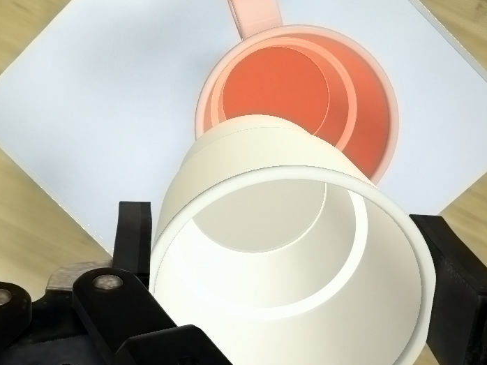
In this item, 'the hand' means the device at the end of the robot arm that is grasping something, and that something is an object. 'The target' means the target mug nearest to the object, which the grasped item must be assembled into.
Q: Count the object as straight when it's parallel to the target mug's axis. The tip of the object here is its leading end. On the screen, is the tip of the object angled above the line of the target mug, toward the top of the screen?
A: Yes

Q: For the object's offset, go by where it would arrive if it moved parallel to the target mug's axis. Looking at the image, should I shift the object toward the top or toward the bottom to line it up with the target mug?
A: Shift it toward the top of the image.

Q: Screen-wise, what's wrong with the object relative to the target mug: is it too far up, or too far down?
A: It's too far down on the screen.
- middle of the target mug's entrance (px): (295, 126)
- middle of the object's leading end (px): (253, 187)
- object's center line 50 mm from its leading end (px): (277, 268)
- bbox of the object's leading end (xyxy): [177, 113, 331, 256]
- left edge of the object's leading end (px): (176, 187)
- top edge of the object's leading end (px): (256, 113)
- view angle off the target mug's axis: 12°

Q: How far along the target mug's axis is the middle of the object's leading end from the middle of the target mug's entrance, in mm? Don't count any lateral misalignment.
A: Can't tell exactly from nearly end-on: roughly 0 to 15 mm. A look from the side would settle it.
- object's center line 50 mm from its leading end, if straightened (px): (268, 242)
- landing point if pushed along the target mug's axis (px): (252, 181)
